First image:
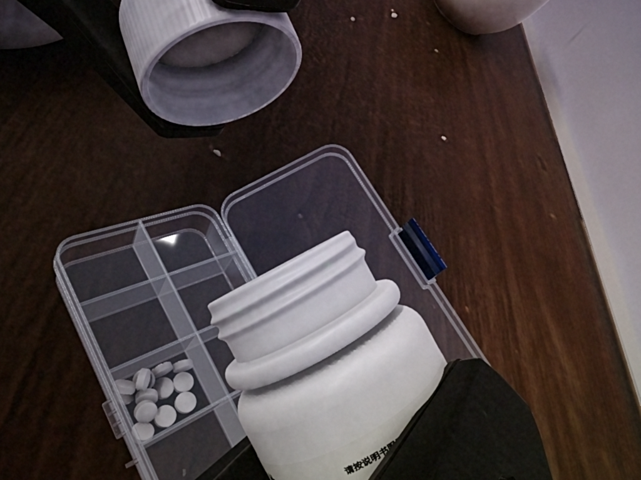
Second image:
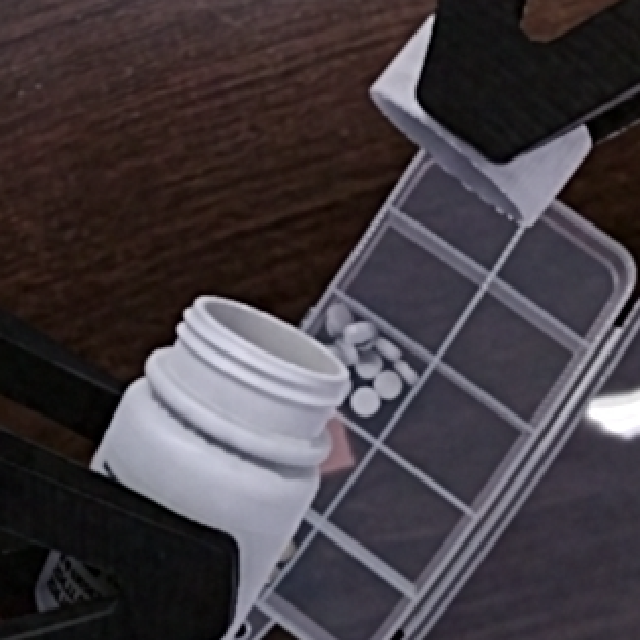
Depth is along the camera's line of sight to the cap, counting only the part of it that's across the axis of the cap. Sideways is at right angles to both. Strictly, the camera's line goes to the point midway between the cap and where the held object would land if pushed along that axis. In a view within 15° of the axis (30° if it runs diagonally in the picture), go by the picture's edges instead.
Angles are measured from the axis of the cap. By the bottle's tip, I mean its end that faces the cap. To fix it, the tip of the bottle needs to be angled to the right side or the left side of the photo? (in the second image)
It needs to be angled to the right side.
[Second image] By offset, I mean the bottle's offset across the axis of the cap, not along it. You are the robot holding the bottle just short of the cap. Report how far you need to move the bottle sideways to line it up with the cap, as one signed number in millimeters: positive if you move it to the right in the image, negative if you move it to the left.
+3.2 mm
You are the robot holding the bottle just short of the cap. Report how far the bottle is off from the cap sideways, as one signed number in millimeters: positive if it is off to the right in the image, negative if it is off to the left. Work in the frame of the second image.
-3.2 mm
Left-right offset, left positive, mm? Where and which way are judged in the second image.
3.2 mm
